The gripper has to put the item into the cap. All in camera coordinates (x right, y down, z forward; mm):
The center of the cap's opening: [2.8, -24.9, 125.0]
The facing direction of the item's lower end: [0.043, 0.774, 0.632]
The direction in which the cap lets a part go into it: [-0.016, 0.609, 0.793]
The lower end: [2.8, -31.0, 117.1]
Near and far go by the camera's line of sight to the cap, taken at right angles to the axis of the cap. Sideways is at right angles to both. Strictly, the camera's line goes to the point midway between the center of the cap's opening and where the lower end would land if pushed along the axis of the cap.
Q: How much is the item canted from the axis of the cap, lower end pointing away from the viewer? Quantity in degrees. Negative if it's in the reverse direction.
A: -13
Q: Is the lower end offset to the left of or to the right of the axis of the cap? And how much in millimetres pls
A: 0 mm
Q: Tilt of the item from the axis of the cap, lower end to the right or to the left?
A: right
